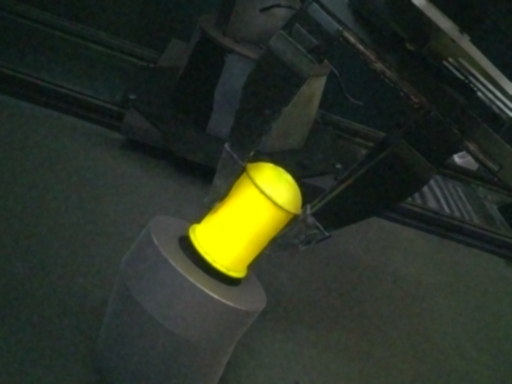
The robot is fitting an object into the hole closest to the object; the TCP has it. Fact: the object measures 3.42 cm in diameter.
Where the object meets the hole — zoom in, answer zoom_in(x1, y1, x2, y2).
zoom_in(100, 120, 330, 350)
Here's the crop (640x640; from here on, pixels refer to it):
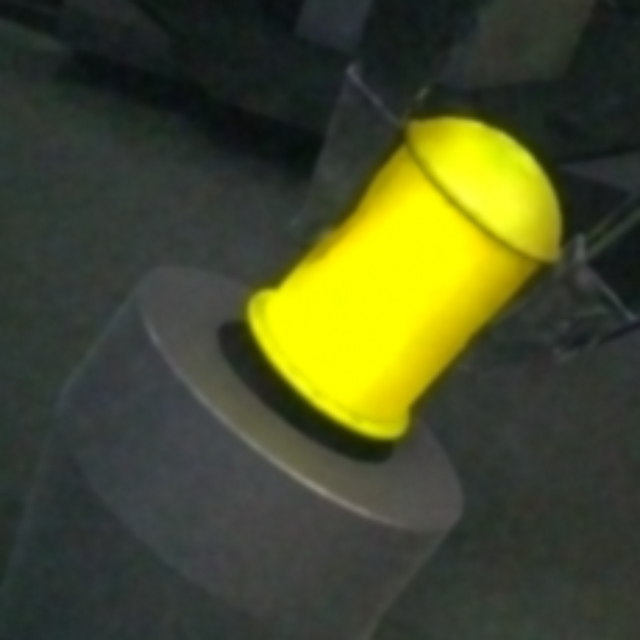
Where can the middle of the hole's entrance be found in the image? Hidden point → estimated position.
(306, 389)
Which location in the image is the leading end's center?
(326, 366)
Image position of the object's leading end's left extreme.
(250, 299)
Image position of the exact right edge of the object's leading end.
(402, 433)
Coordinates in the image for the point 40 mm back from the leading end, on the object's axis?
(479, 194)
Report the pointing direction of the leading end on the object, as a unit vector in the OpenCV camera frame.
[-0.64, 0.72, 0.26]
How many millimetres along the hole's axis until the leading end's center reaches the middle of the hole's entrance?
5.5 mm
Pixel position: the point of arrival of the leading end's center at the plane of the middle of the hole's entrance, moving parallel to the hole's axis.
(307, 391)
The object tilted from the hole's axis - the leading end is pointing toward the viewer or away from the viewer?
Away
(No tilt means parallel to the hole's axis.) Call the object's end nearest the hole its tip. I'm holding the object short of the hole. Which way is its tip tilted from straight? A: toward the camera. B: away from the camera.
B
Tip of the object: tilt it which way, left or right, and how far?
4° to the right
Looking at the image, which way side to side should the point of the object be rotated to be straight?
Right
